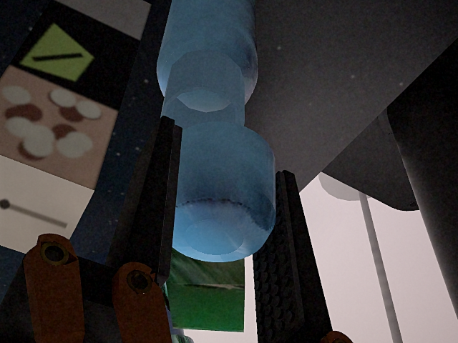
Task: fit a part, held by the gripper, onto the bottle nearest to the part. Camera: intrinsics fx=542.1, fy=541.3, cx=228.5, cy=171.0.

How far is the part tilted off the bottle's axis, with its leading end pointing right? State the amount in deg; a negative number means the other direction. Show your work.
Leading end at (219, 163)
30 mm back along its center line: (214, 231)
If it were straight, that would be at (216, 225)
The difference has a component of 1.3 px left
At about 3.23 px/mm, that's 1.3 / 3.23 = 0.4 mm
Its tail end leans asin(0.4 / 30) = 1° that way, so its leading end points right
Answer: 1

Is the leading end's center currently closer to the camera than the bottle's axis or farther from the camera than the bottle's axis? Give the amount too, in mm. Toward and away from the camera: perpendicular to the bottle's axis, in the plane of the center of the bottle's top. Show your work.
Leading end at (219, 163), bottle at (202, 122)
Gap along the axis ≈ 26.5 mm
Pushed straight on, it lands at (222, 119)
Its miss has a component of 4.8 px closer to the camera
Scale that way ≈ 2.1 px/mm
Offset = 4.8 / 2.1 = 2.3 mm
Answer: 2.3 mm closer

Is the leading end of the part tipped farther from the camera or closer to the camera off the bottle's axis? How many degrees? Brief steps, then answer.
Leading end at (219, 163)
30 mm back along its center line: (214, 231)
If it were straight, that would be at (216, 225)
The difference has a component of 6.1 px farther from the camera
At about 2.21 px/mm, that's 6.1 / 2.21 = 2.8 mm
Its tail end leans asin(2.8 / 30) = 5° that way, so its leading end points closer to the camera
Answer: 5 deg closer

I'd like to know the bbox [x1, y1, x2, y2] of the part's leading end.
[164, 121, 275, 199]

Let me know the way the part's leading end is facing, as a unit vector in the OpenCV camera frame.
[0.04, -0.72, 0.69]

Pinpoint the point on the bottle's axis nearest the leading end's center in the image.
(197, 166)
